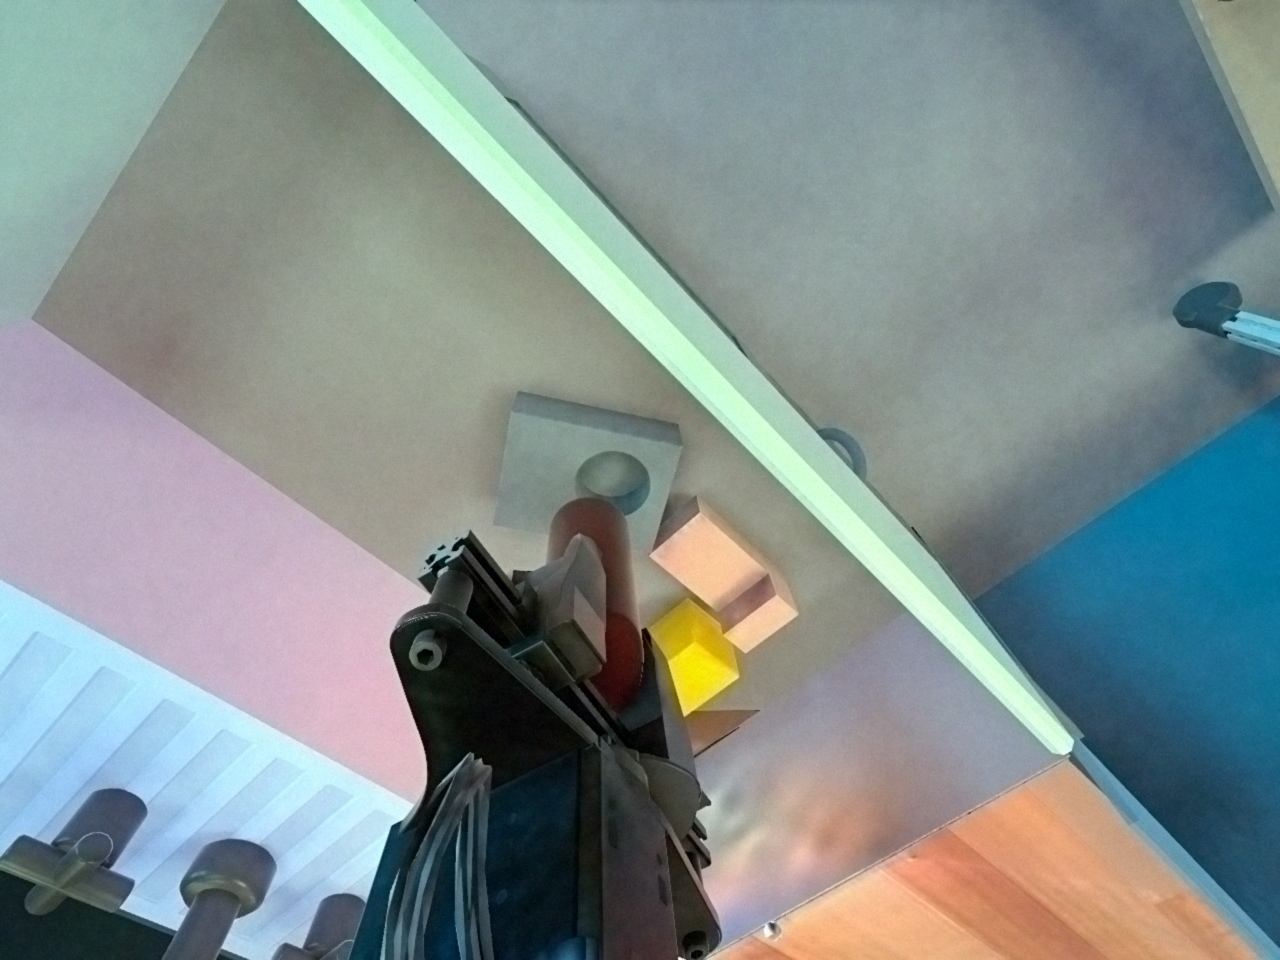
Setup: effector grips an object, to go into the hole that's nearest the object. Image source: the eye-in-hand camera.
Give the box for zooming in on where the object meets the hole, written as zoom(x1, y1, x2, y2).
zoom(490, 380, 700, 590)
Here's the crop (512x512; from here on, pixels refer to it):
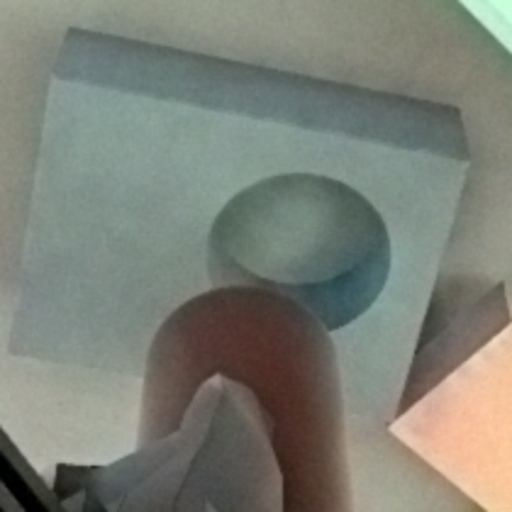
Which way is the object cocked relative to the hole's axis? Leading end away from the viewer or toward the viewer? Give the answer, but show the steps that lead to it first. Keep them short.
Leading end at (242, 370)
10 mm back along its center line: (242, 405)
If it were straight, that would be at (240, 410)
The difference has a component of 4.9 px toward the viewer
At about 6.28 px/mm, that's 4.9 / 6.28 = 0.8 mm
Its tail end leans asin(0.8 / 10) = 5° that way, so its leading end points away from the viewer
Answer: away
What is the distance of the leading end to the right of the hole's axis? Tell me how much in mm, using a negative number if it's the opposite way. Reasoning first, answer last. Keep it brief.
Leading end at (242, 370), hole at (298, 256)
Gap along the axis ≈ 26.4 mm
Pushed straight in, it lands at (247, 278)
Its miss has a component of 50.5 px to the left
Scale that way ≈ 6.53 px/mm
Offset = 50.5 / 6.53 = 7.7 mm
Answer: -7.7
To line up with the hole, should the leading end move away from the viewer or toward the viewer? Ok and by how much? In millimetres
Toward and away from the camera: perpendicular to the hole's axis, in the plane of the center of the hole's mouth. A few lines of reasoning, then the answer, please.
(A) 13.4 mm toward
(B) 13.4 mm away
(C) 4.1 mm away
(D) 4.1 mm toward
Leading end at (242, 370), hole at (298, 256)
Gap along the axis ≈ 26.4 mm
Pushed straight in, it lands at (247, 278)
Its miss has a component of 23.3 px away from the viewer
Scale that way ≈ 5.73 px/mm
Offset = 23.3 / 5.73 = 4.1 mm
Answer: D
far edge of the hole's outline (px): (296, 336)
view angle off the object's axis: 28°
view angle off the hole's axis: 28°
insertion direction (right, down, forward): [-0.04, -0.46, 0.88]
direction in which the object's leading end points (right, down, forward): [-0.07, -0.40, 0.92]
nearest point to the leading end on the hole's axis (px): (299, 346)
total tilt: 5°
